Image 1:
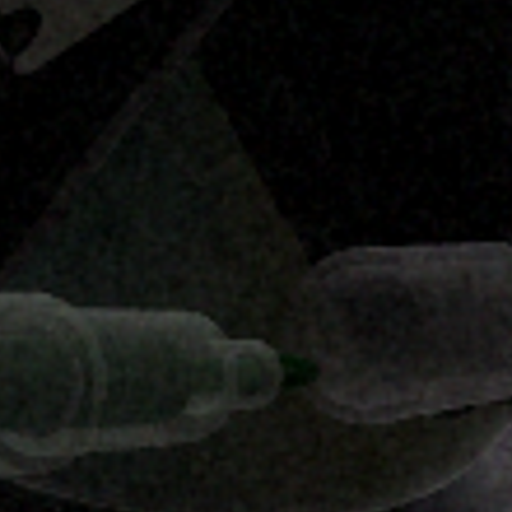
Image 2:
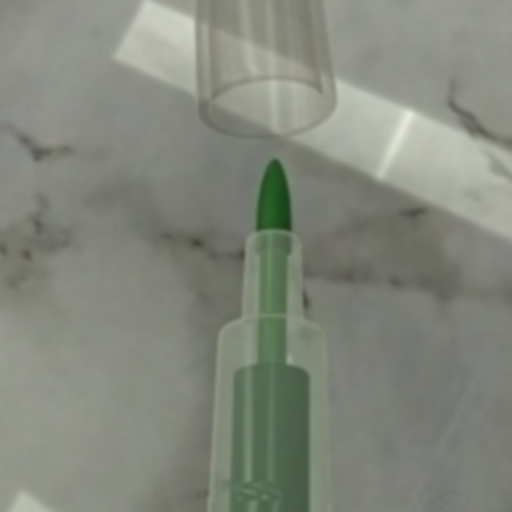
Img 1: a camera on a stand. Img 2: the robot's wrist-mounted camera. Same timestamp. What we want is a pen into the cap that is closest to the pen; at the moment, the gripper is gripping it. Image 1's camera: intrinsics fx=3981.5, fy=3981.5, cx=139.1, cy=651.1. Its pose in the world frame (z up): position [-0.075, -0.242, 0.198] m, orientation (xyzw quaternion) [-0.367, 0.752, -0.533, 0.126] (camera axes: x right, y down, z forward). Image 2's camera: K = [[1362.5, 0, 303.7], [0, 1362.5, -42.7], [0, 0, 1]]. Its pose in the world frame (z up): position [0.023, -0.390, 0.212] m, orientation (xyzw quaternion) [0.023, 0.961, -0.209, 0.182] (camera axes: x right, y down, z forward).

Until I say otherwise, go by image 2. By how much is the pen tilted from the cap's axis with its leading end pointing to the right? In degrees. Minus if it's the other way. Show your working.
Leading end at (274, 158)
10 mm back along its center line: (273, 289)
If it were straight, that would be at (285, 287)
The difference has a component of 12.7 px to the left
At about 14.19 px/mm, that's 12.7 / 14.19 = 0.9 mm
Its tail end leans asin(0.9 / 10) = 5° that way, so its leading end points to the right
Answer: 5

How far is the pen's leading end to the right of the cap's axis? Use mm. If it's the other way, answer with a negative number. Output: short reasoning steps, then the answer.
Leading end at (274, 158), cap at (267, 108)
Gap along the axis ≈ 3.0 mm
Pushed straight in, it lands at (271, 122)
Its miss has a component of 3.4 px to the right
Scale that way ≈ 13.33 px/mm
Offset = 3.4 / 13.33 = 0.3 mm
Answer: 0.3

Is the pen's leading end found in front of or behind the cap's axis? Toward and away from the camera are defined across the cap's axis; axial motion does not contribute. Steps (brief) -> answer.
Image 2: leading end at (274, 158), cap at (267, 108)
Image 1: leading end at (317, 371), cap at (360, 336)
Let g be the gap along the axis, d the offset away from image 2's camera, and s the offset to the right in image 2
s ≈ 0.3 mm
In image 2 it looks 3.7 mm out along the axis: 0.89 g + 0.46 d = 3.7
In image 1 it looks 1.7 mm across the axis (down is positive): 0.67 d + 0.74 s = 1.7
Solving: g = 3.0 mm, d = 2.2 mm
Answer: Behind
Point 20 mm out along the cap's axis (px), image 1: (185, 359)
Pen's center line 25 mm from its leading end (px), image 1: (58, 382)
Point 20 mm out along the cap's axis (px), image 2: (289, 377)
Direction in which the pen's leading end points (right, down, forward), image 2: [0.00, -0.84, 0.54]
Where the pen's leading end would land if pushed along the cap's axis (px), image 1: (342, 368)
